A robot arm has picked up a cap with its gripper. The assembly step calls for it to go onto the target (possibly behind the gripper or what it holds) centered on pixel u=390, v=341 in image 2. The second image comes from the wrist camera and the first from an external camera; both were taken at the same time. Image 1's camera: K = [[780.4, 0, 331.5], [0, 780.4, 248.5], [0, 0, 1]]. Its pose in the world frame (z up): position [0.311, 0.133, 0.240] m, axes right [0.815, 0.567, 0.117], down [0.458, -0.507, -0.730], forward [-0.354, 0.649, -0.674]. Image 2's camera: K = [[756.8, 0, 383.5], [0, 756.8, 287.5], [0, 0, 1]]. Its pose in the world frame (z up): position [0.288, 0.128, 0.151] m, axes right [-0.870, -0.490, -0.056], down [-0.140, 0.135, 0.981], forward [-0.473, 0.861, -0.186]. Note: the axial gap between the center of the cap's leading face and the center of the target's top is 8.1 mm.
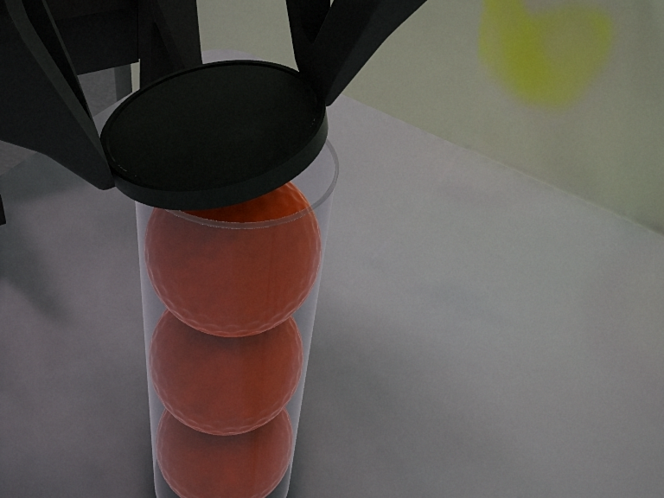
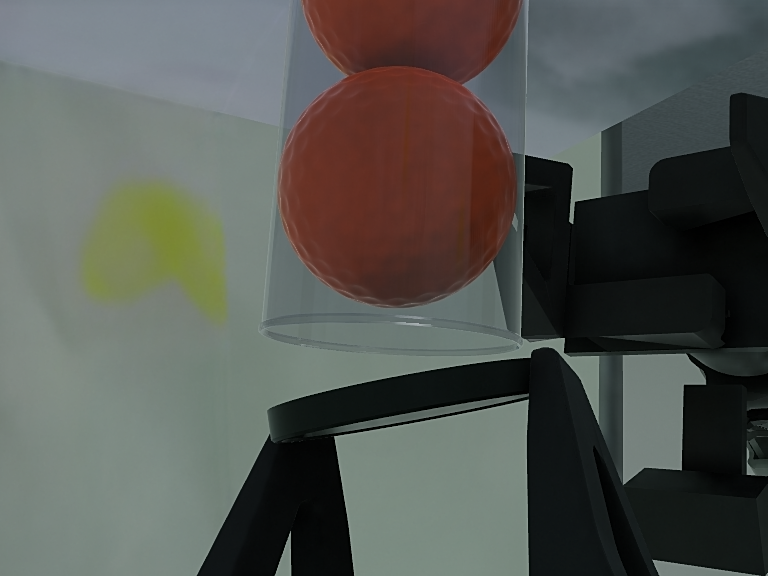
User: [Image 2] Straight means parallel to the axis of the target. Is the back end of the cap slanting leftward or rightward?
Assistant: It slants rightward.
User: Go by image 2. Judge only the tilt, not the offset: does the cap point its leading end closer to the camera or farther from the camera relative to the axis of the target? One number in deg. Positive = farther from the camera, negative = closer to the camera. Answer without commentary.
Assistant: +1
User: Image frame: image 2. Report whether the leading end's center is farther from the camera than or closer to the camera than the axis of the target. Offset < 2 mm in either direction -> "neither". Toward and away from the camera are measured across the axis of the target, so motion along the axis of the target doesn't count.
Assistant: closer
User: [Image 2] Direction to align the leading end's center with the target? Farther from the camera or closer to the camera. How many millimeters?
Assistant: farther, 5.4 mm
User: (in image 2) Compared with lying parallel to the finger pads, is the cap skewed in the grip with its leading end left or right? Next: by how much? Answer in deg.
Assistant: left, 1°
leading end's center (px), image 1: [217, 137]
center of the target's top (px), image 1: [236, 156]
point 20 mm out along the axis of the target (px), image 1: [240, 77]
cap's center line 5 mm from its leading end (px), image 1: [212, 117]
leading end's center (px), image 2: [408, 387]
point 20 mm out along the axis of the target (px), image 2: [384, 458]
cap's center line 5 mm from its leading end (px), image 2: [413, 417]
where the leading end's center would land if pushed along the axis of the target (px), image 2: [410, 339]
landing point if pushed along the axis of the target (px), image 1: [216, 168]
